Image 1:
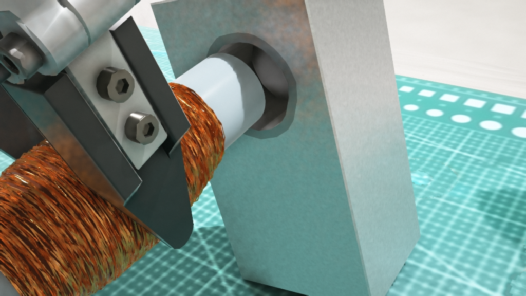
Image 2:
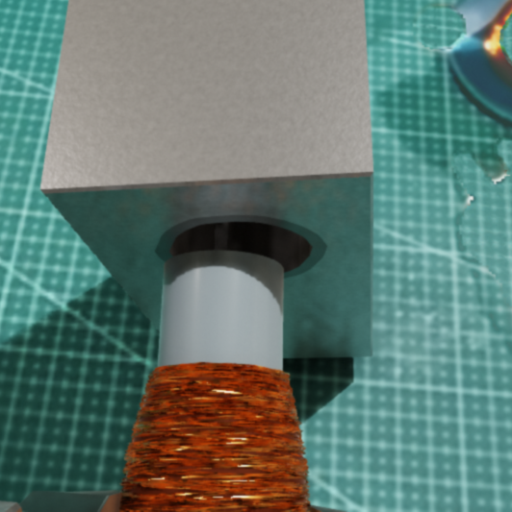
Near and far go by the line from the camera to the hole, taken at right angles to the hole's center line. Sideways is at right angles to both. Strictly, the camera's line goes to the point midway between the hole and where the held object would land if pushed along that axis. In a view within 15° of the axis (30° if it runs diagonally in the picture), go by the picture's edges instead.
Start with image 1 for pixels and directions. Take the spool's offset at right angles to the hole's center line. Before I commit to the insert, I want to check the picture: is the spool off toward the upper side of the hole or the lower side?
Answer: It's off toward the upper side in the picture.
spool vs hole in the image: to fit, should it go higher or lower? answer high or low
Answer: low
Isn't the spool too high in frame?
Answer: Yes
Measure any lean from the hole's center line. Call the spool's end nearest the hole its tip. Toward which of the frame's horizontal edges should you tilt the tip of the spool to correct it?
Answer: Toward the bottom edge
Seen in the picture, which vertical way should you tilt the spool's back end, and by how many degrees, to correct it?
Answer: Up, 4°
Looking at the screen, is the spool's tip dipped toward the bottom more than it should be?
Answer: No
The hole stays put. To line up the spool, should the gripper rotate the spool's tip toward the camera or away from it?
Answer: Rotate the tip 3° away from the camera.
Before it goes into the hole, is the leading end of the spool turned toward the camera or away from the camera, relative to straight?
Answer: toward
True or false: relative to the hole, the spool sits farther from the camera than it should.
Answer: True
